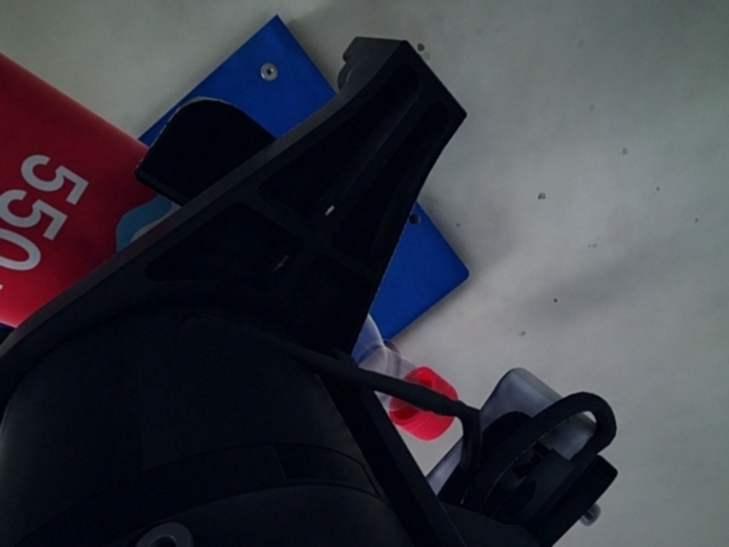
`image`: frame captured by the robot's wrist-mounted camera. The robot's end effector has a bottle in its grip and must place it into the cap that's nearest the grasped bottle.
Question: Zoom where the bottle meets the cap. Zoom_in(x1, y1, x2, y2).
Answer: zoom_in(360, 340, 470, 450)
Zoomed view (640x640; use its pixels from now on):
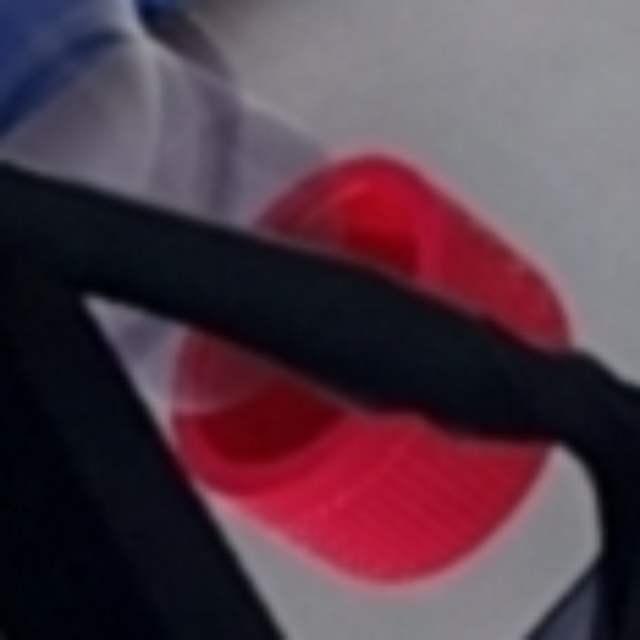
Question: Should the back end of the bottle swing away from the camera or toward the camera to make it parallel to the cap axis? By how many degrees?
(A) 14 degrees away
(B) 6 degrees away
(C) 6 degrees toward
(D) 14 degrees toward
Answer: A
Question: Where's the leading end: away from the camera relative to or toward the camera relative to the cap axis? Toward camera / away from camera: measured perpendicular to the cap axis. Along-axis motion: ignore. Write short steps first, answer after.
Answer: Leading end at (222, 258), cap at (302, 320)
Gap along the axis ≈ 10.7 mm
Pushed straight in, it lands at (313, 323)
Its miss has a component of 11.3 px toward the camera
Scale that way ≈ 6.78 px/mm
Offset = 11.3 / 6.78 = 1.7 mm
Final answer: Toward
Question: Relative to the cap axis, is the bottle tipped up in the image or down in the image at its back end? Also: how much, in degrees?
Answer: Down, 7 degrees
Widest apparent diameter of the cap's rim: 316 px
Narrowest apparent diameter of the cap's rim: 175 px
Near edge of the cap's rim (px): (378, 375)
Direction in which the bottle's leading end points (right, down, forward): [0.69, 0.46, 0.56]
